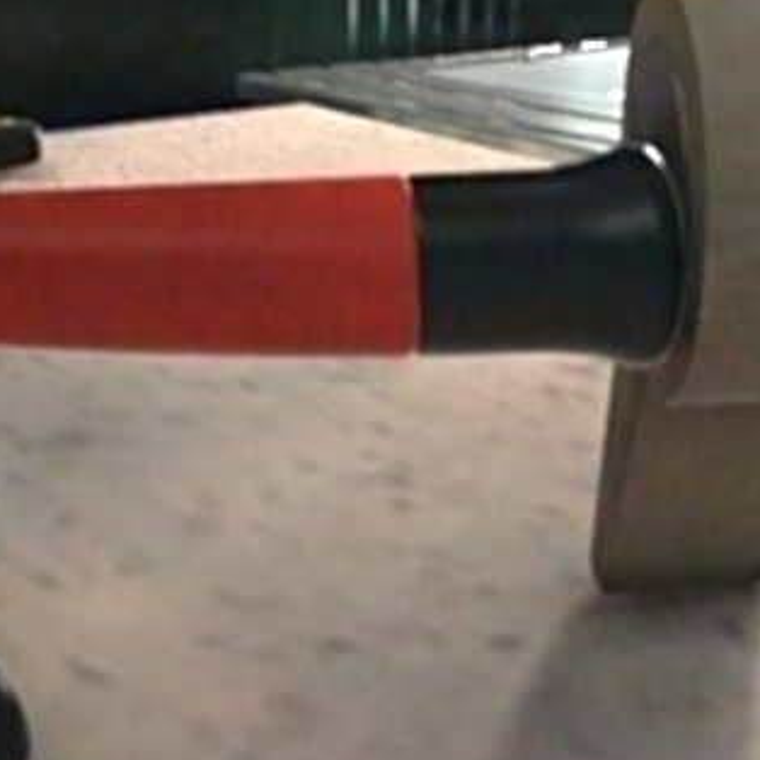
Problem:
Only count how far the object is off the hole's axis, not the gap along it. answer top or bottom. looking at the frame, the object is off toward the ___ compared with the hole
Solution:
bottom

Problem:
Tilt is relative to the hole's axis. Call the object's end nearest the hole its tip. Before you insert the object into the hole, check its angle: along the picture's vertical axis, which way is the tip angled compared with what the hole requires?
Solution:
Up

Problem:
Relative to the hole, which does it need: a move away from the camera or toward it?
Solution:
away

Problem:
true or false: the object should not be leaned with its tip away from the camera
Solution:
true
